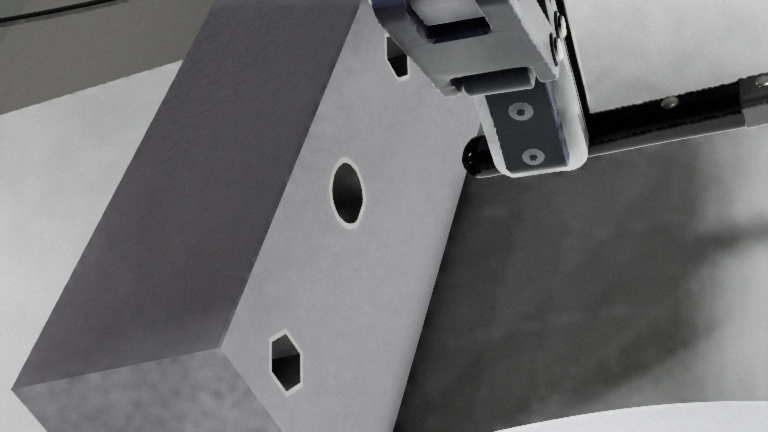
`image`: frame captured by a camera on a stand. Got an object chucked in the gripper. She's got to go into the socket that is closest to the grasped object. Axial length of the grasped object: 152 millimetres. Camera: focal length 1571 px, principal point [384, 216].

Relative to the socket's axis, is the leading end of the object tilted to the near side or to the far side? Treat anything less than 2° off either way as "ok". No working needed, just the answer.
Near side

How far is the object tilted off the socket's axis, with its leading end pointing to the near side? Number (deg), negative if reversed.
+10

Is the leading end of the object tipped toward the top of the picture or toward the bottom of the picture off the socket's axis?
Up

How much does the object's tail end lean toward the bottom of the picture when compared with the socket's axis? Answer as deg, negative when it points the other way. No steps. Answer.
+2

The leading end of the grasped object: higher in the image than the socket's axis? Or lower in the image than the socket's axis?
Higher

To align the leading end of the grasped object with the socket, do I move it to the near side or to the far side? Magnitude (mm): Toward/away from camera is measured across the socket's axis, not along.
Near side, 3.0 mm

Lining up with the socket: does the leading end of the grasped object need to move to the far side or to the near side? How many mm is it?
Near side, 3.0 mm
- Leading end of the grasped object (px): [462, 159]
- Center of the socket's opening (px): [347, 193]
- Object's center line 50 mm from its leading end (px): [664, 119]
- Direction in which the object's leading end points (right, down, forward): [-0.94, 0.18, 0.29]
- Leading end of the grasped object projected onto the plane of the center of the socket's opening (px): [351, 187]
